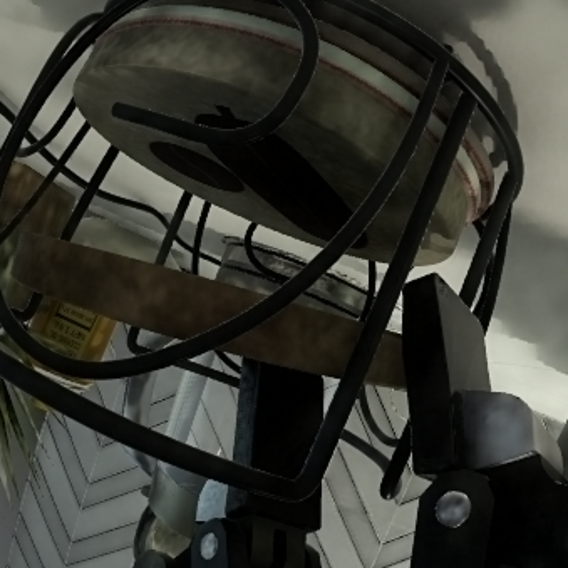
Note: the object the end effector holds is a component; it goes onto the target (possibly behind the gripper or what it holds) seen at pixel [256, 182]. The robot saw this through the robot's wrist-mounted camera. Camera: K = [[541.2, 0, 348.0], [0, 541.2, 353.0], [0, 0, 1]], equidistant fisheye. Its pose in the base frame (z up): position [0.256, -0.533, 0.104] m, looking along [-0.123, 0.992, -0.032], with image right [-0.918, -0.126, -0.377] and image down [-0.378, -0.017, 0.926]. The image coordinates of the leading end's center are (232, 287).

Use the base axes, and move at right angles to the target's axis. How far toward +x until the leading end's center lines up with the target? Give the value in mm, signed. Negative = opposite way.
5.1
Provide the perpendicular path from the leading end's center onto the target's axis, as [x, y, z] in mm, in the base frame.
[5.1, 1.4, 0.0]
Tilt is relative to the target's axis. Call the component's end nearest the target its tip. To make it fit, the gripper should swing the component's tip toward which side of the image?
Right
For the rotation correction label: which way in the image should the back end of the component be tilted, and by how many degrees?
Left, 7.2°
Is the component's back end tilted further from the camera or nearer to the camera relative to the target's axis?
further
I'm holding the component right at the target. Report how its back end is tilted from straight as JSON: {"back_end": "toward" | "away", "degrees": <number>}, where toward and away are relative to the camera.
{"back_end": "away", "degrees": 3.1}
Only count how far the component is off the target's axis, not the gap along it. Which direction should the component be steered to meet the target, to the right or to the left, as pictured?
It should be steered to the left.
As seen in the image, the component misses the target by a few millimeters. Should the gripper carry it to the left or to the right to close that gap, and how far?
To the left, 4.9 mm
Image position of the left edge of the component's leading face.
(35, 234)
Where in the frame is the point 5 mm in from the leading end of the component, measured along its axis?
(226, 308)
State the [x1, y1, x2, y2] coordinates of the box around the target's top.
[71, 66, 455, 267]
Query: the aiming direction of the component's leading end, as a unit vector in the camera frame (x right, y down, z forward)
[0.27, -0.96, -0.05]
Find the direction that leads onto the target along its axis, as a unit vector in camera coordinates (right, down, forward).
[0.38, -0.93, 0.03]
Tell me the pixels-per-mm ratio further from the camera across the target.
1.0
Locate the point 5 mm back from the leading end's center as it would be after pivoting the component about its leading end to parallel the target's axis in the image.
(224, 307)
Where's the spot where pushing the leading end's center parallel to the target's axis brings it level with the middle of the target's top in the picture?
(275, 188)
